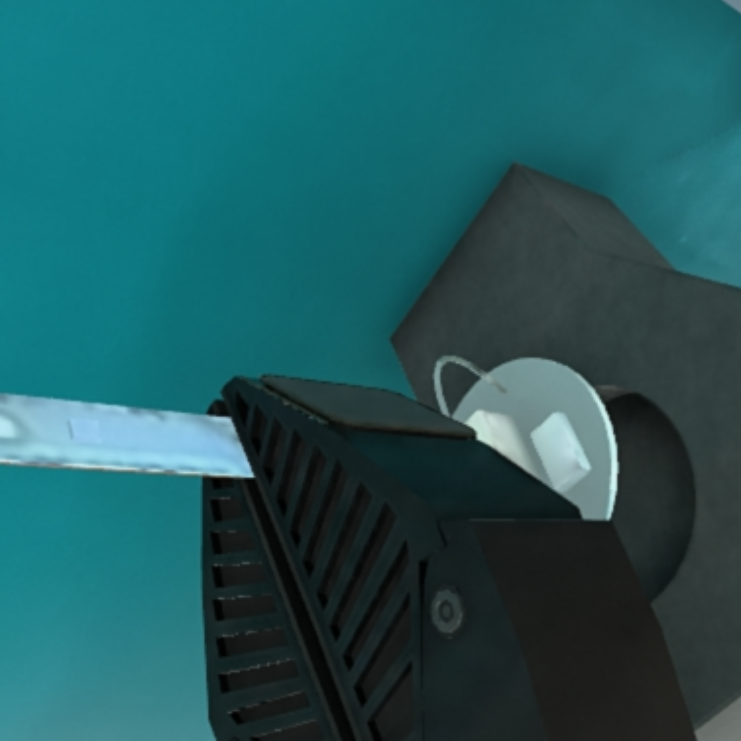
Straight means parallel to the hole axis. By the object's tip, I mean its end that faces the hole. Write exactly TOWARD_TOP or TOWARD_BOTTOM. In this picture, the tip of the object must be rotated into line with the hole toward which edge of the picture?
TOWARD_TOP

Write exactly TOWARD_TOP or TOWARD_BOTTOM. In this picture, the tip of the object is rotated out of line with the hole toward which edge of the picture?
TOWARD_BOTTOM

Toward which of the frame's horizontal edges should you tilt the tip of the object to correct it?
Toward the top edge

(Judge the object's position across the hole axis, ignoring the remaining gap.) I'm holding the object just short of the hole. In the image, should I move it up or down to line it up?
down

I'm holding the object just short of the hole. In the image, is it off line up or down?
up

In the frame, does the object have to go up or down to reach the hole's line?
It has to go down in the frame.

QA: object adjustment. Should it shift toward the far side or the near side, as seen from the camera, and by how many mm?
Near side, 3 mm

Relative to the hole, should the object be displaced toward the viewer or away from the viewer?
Toward the viewer
